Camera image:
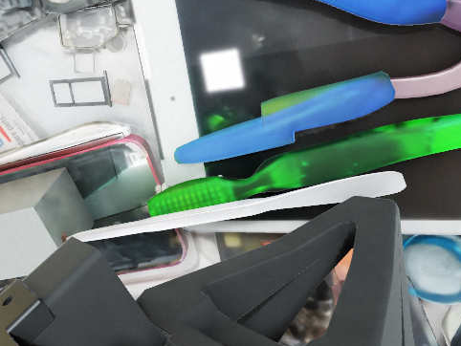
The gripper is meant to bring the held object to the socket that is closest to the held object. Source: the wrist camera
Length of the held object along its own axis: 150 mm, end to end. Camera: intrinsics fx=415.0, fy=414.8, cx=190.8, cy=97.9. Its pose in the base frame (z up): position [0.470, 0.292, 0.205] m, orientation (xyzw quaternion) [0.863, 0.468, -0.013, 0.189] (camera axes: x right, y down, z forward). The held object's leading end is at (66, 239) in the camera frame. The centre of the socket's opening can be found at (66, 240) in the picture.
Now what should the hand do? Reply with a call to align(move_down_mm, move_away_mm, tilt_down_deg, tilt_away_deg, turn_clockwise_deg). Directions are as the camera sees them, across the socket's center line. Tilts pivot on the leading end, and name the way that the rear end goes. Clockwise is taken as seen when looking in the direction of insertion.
align(0.4, 2.7, -1, 11, 0)
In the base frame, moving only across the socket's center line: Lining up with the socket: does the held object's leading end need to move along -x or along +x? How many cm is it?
+x, 0.17 cm
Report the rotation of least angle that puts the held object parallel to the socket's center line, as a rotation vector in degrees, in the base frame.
[-10, 3, -5]
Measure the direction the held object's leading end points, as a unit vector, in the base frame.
[-0.17, -0.97, -0.17]
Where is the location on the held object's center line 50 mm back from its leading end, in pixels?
(149, 224)
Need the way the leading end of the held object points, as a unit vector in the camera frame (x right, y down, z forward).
[-0.84, 0.28, 0.46]
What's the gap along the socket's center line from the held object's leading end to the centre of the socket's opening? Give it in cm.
0.21 cm
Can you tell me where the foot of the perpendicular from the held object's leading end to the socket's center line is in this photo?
(69, 239)
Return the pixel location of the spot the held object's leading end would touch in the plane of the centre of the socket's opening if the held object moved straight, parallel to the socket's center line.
(62, 240)
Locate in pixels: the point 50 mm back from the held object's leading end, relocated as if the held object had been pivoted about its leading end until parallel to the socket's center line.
(159, 220)
